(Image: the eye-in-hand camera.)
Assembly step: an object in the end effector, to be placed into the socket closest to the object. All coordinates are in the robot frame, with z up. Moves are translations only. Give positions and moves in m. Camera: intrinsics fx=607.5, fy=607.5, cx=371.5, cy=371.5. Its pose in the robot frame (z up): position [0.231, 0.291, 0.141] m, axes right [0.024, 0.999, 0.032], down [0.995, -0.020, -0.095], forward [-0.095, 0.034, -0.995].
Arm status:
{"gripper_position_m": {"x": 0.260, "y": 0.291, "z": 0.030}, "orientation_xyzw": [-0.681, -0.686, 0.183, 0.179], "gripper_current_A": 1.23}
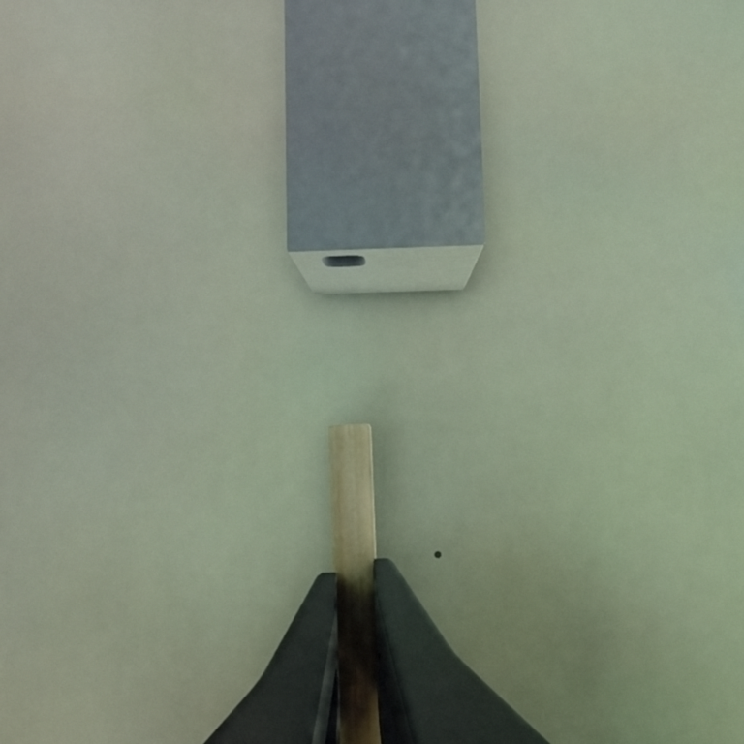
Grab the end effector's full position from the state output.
{"x": 0.260, "y": 0.291, "z": 0.030}
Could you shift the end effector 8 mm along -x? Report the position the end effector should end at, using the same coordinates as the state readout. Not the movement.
{"x": 0.252, "y": 0.291, "z": 0.030}
